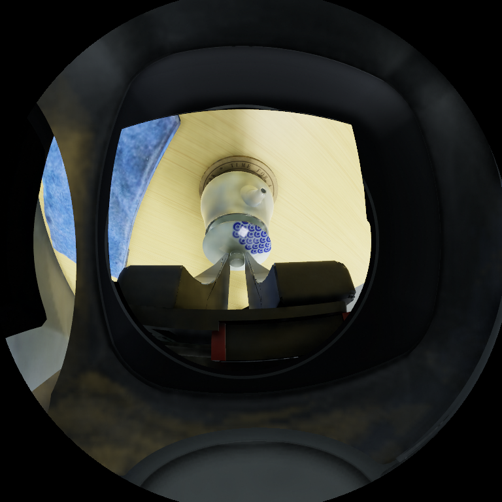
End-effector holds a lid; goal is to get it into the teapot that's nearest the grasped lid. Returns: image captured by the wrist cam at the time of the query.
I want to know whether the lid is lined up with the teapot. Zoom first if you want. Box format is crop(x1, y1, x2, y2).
crop(180, 170, 280, 270)
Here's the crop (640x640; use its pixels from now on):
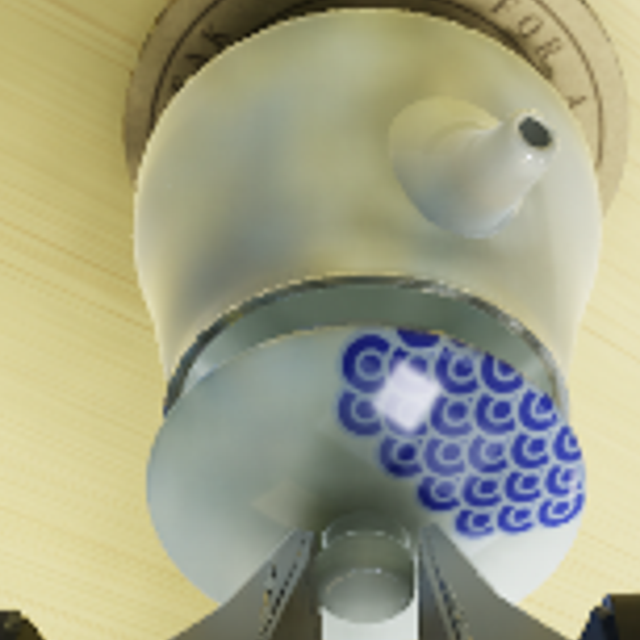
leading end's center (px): (366, 453)
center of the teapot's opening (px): (367, 435)
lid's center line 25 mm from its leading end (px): (365, 580)
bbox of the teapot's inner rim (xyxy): [177, 287, 555, 549]
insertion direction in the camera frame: [-0.06, -0.78, 0.62]
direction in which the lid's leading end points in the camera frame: [-0.05, -0.72, 0.69]
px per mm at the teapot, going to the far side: 4.5
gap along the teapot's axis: 3.8 mm
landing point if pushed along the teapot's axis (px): (366, 435)
